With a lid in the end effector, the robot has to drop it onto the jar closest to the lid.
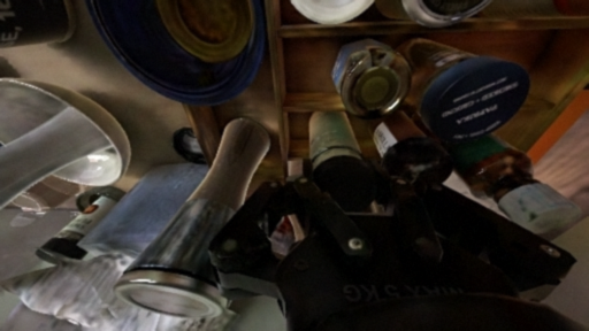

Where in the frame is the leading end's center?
(340, 183)

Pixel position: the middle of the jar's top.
(338, 176)

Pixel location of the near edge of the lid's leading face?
(334, 156)

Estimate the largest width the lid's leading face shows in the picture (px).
64 px

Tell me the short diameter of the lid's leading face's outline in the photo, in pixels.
52 px

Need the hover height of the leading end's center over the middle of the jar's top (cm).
0.8 cm

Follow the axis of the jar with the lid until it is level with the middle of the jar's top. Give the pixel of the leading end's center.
(339, 176)

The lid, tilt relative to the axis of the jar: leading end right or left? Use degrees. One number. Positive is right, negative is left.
-5

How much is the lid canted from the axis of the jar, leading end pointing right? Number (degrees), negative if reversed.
-5

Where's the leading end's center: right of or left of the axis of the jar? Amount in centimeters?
Right, 0.1 cm

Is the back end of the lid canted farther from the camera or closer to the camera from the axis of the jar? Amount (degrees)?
Closer, 10 deg

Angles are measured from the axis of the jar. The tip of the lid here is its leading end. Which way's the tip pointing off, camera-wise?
Away from the camera.
